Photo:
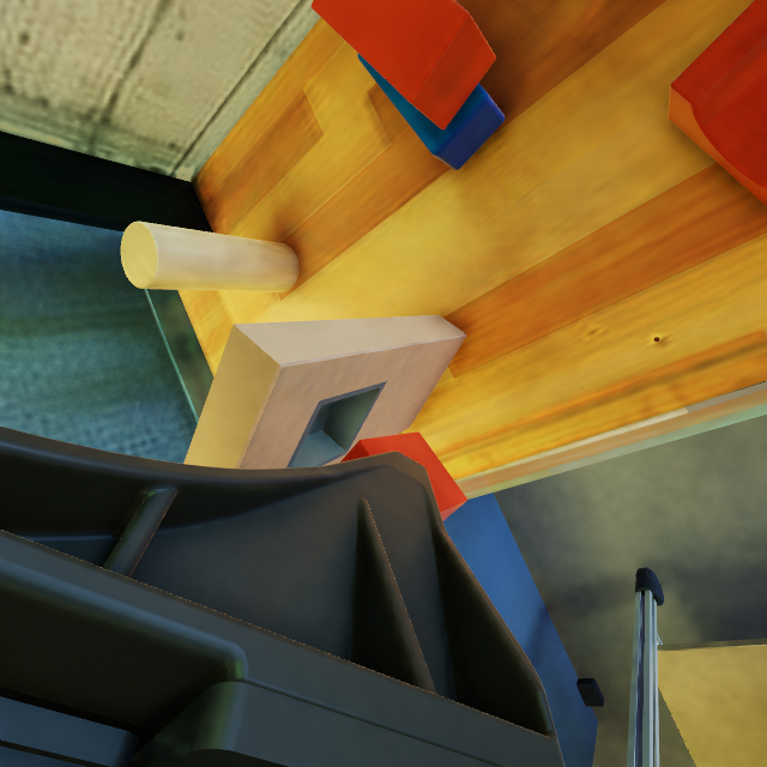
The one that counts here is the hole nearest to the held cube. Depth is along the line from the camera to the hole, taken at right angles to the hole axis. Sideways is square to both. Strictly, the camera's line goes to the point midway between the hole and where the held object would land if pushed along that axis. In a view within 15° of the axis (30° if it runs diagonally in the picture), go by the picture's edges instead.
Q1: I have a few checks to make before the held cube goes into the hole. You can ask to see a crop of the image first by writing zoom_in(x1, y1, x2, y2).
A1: zoom_in(200, 340, 430, 570)
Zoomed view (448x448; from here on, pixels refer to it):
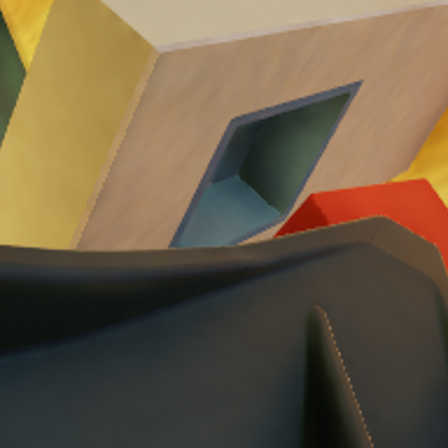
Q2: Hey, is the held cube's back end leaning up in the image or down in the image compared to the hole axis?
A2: Down
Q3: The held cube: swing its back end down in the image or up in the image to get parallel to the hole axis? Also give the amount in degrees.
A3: 15 degrees up
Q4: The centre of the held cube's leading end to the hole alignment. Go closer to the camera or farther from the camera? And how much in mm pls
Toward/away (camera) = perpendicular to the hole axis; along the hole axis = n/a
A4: 8 mm farther
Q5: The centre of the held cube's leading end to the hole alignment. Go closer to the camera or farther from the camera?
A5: Farther
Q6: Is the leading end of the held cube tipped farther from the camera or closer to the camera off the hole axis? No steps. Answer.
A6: Farther
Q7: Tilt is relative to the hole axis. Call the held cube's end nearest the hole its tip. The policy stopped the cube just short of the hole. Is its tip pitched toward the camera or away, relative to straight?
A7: Its tip is pitched away from the camera.
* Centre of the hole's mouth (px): [262, 177]
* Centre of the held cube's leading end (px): [323, 236]
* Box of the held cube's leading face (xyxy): [211, 175, 426, 302]
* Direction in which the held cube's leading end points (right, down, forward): [-0.54, -0.73, 0.42]
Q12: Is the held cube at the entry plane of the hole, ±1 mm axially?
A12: No
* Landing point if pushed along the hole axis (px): [248, 169]
